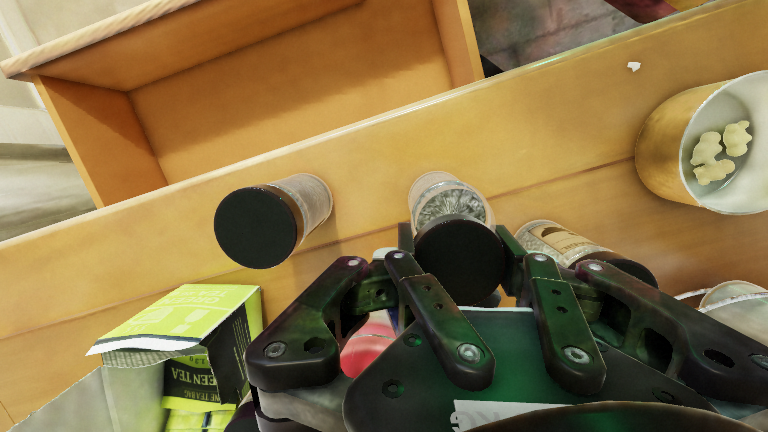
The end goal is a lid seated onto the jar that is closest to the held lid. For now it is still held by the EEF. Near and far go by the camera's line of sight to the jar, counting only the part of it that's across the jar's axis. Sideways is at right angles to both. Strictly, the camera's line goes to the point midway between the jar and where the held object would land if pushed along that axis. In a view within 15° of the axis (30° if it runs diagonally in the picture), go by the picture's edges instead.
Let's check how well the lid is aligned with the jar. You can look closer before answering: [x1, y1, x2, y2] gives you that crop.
[360, 140, 570, 350]
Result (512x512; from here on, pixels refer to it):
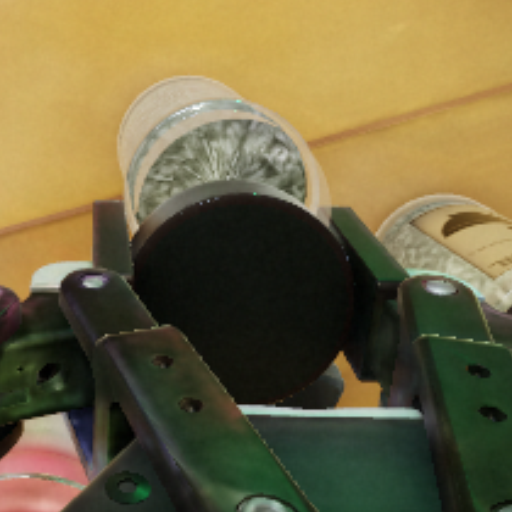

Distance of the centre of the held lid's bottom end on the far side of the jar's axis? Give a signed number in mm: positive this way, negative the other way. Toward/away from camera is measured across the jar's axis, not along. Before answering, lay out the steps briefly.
Leading end at (227, 282), jar at (222, 197)
Gap along the axis ≈ 16.3 mm
Pushed straight on, it lands at (215, 258)
Its miss has a component of 50.9 px farther from the camera
Scale that way ≈ 4.21 px/mm
Offset = 50.9 / 4.21 = 12.1 mm
=> 12.1

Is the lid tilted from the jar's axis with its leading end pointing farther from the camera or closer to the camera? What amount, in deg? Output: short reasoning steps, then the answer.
Leading end at (227, 282)
10 mm back along its center line: (237, 301)
If it were straight, that would be at (236, 300)
The difference has a component of 0.7 px farther from the camera
At about 4.81 px/mm, that's 0.7 / 4.81 = 0.1 mm
Its rear end leans asin(0.1 / 10) = 1° that way, so its leading end points closer to the camera
=> 1 degree closer

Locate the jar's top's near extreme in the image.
(174, 113)

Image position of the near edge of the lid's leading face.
(176, 193)

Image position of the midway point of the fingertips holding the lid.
(215, 240)

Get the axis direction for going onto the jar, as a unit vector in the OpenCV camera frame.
[0.05, -0.22, 0.97]

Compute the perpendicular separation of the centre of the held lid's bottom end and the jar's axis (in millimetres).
14.5
